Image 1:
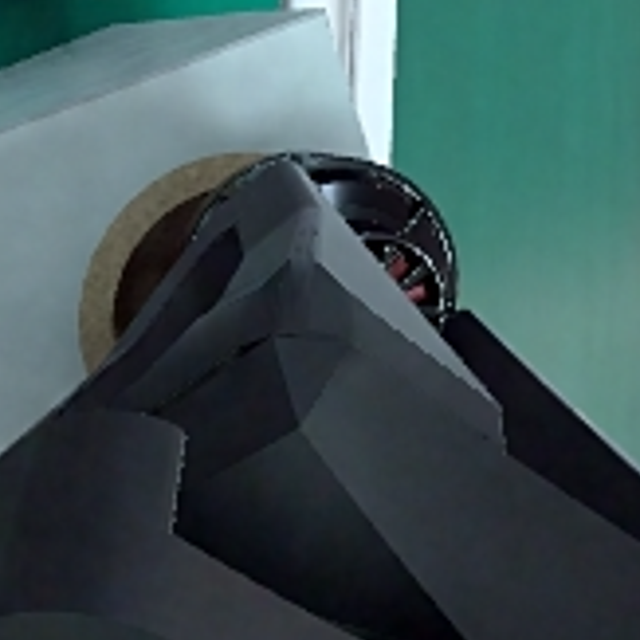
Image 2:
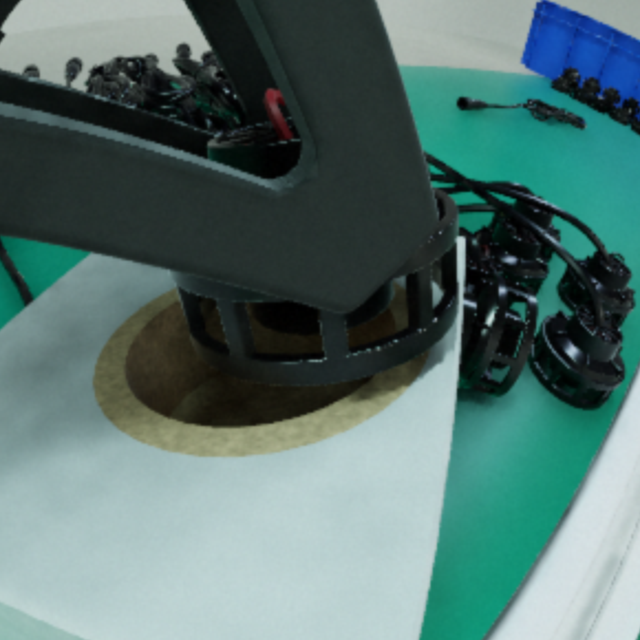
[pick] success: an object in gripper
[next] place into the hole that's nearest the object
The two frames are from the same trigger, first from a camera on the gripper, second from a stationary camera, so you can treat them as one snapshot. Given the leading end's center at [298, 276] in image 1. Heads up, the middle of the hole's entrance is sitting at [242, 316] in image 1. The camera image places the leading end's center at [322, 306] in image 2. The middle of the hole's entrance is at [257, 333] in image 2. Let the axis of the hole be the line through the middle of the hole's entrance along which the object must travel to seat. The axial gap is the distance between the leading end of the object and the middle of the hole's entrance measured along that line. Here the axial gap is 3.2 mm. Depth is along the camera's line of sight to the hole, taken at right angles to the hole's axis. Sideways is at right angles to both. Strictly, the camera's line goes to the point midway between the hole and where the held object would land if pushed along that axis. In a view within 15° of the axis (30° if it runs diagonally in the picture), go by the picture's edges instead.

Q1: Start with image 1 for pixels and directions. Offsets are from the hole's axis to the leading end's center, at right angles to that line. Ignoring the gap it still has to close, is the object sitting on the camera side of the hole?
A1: No
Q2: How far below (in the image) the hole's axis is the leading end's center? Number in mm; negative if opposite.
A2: -9
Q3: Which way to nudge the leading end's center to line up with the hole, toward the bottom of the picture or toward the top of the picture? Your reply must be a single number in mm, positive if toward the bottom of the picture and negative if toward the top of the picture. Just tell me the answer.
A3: 9
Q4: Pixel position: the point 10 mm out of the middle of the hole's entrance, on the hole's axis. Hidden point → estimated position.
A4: [269, 332]
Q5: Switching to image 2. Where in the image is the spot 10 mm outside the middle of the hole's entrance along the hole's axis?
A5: [245, 273]
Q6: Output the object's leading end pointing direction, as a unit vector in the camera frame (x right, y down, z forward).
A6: [0.19, 0.79, 0.58]
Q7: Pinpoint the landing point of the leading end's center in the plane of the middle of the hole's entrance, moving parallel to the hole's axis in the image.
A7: [324, 325]
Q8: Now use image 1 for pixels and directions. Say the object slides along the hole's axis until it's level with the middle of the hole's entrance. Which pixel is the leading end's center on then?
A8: [289, 273]
